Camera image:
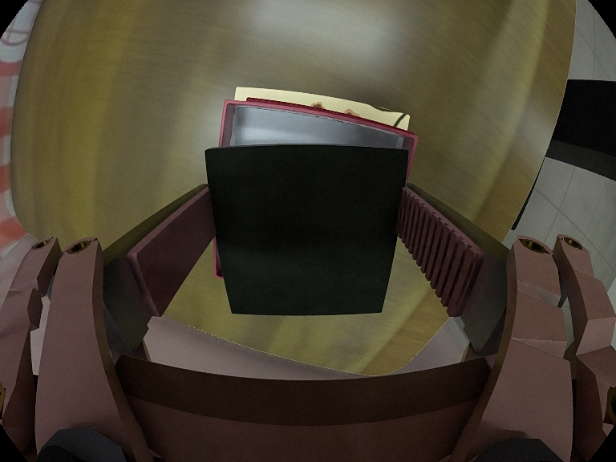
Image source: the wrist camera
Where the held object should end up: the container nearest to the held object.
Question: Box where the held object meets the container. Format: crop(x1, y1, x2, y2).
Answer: crop(150, 30, 520, 400)
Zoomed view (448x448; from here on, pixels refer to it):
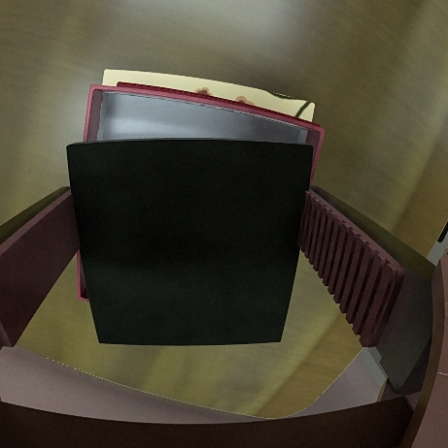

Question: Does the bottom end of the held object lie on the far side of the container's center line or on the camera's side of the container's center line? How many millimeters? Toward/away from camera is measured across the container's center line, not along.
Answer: 10.8 mm to the far side

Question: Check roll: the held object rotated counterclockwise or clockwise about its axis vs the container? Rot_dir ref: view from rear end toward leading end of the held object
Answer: counterclockwise

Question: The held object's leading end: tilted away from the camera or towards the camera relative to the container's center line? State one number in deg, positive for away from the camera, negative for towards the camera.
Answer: -1

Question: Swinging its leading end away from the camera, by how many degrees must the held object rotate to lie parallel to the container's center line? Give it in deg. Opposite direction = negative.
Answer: +1

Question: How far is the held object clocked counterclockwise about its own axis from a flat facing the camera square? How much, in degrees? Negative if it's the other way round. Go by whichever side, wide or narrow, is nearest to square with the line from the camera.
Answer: -1

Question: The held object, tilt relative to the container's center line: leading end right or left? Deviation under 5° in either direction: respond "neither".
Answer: neither
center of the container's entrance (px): (189, 220)
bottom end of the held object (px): (189, 250)
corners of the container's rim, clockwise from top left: (93, 87), (322, 131), (262, 324), (79, 297)
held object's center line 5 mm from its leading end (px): (190, 257)
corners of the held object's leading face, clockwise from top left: (73, 142), (305, 142), (276, 330), (102, 331)
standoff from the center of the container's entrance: 2.1 mm
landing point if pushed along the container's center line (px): (189, 248)
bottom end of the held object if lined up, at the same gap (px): (189, 222)
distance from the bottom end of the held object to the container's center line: 10.8 mm
